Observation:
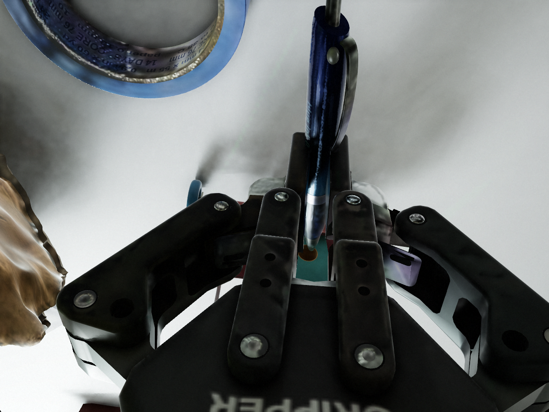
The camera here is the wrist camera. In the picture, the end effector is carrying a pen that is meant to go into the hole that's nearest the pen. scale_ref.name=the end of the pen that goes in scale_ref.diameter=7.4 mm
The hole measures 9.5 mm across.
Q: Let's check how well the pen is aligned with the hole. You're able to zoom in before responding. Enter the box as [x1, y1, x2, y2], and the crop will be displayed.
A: [250, 190, 360, 300]
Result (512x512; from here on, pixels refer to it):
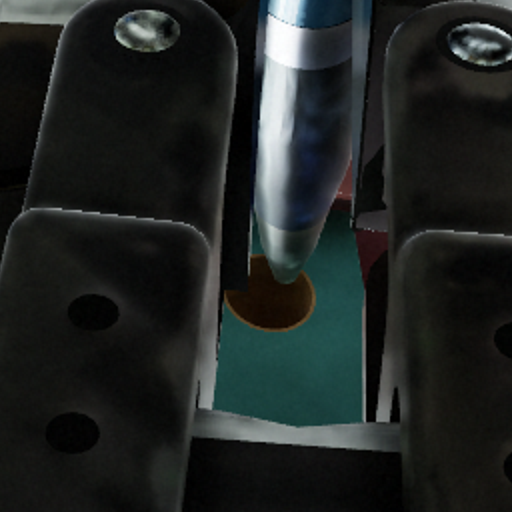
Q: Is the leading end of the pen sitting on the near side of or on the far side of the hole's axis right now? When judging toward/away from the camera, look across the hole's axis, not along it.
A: near side
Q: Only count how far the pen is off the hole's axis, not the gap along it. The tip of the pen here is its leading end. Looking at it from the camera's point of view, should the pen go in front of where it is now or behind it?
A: behind
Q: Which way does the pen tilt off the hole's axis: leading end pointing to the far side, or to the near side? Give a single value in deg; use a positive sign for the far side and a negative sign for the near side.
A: 9.1
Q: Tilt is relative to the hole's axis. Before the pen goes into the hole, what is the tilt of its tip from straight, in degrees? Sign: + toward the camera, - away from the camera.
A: -9.1°
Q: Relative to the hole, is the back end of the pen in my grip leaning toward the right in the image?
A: No
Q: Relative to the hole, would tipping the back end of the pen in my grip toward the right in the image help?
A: Yes
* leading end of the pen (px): (285,273)
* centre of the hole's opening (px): (268,292)
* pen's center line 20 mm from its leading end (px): (294,170)
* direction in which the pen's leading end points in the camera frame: [0.01, 0.56, 0.83]
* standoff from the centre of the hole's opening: 10.7 mm
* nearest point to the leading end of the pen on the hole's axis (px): (287,232)
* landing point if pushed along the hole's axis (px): (265,333)
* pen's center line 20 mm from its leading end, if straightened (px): (325,151)
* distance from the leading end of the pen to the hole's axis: 5.3 mm
